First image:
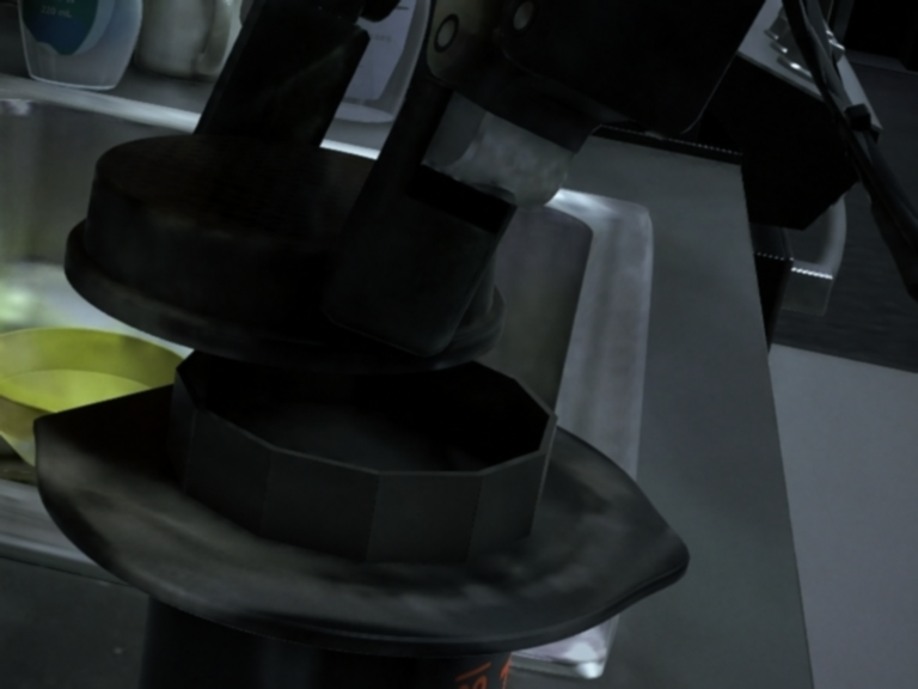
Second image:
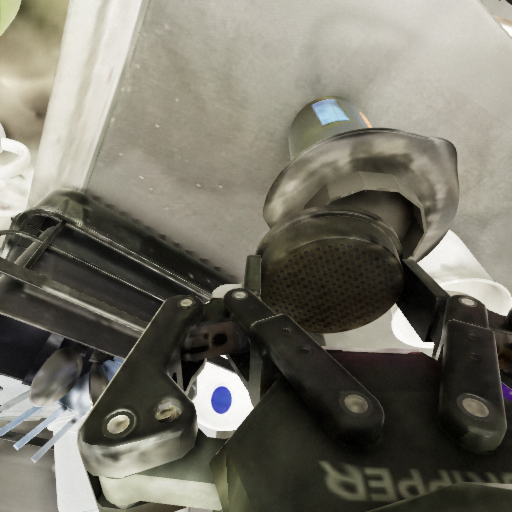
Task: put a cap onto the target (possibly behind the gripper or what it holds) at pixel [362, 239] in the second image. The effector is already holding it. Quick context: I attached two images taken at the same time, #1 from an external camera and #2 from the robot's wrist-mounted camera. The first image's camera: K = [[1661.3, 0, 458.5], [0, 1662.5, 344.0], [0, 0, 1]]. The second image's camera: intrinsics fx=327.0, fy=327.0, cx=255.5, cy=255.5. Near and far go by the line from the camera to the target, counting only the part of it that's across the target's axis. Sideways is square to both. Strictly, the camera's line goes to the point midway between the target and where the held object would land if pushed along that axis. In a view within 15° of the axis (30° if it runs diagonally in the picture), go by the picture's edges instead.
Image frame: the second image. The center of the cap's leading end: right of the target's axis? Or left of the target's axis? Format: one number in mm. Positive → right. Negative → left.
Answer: -21.2
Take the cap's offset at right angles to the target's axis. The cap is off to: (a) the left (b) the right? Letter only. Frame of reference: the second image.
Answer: a
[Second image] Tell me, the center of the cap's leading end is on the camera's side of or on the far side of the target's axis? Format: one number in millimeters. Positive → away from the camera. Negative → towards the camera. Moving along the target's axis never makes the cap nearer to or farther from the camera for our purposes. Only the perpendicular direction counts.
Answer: 1.7
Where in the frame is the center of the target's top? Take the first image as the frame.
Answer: [370, 393]
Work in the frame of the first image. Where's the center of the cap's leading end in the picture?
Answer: [287, 293]
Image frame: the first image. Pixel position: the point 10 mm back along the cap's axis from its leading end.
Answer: [296, 236]
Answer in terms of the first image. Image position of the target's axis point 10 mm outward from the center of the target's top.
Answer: [379, 336]
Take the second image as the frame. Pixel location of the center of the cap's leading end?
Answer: [325, 265]
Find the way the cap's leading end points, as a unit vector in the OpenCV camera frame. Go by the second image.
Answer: [0.02, -0.67, 0.74]
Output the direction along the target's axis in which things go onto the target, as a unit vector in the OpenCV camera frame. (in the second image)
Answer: [0.02, -0.67, 0.74]
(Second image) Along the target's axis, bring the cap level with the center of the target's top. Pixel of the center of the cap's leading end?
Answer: [322, 252]
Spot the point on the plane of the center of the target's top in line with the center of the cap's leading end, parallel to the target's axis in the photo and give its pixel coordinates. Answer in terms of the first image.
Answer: [279, 348]
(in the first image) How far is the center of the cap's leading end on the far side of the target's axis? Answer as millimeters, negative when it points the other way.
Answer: 13.9
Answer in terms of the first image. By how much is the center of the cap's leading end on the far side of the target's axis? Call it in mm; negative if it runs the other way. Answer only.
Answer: 13.9
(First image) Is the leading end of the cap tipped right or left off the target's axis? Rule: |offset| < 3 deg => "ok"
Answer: ok
